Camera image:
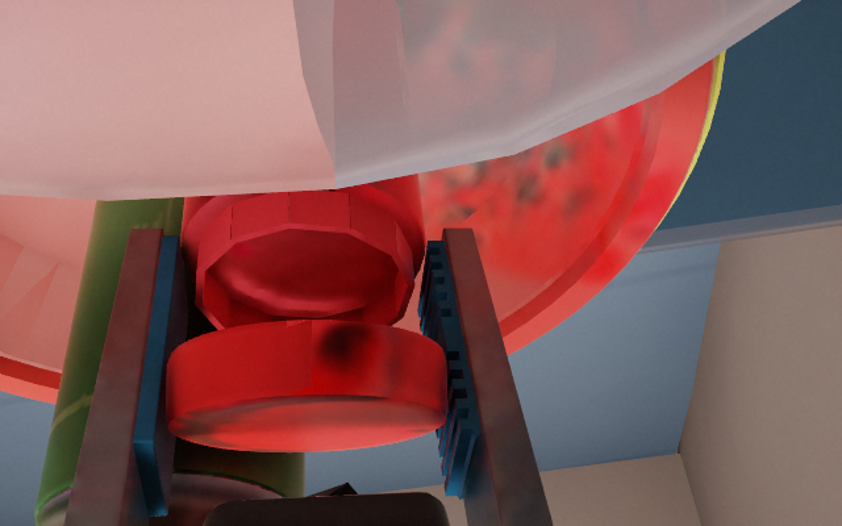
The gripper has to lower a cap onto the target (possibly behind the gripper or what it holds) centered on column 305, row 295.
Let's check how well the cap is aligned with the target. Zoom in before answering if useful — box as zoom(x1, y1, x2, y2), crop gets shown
zoom(70, 80, 490, 500)
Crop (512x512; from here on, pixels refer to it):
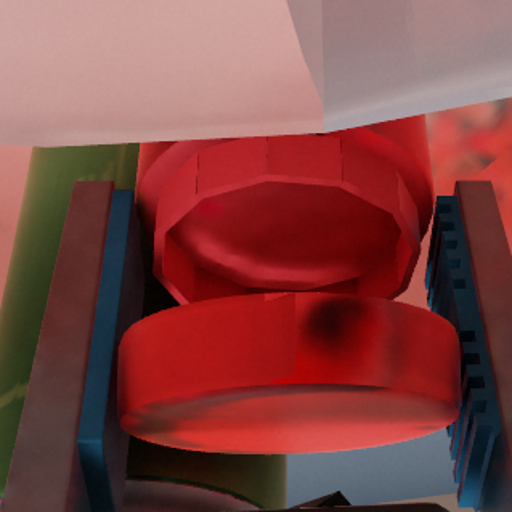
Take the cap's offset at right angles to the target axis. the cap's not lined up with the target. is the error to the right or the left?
to the right
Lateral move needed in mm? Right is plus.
-1 mm
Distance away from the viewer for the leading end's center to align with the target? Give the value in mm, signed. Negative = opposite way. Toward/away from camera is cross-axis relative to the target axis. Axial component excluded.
4
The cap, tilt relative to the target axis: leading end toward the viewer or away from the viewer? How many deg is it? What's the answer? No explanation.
16.5 degrees toward
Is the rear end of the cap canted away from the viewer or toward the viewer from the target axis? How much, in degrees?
16.5 degrees away
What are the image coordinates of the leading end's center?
[292, 341]
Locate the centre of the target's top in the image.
[288, 262]
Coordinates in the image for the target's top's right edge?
[419, 261]
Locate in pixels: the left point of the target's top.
[152, 263]
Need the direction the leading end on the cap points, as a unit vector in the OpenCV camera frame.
[-0.05, -0.93, 0.37]
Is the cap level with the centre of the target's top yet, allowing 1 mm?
no
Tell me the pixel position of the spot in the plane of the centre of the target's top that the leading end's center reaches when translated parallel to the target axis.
[291, 247]
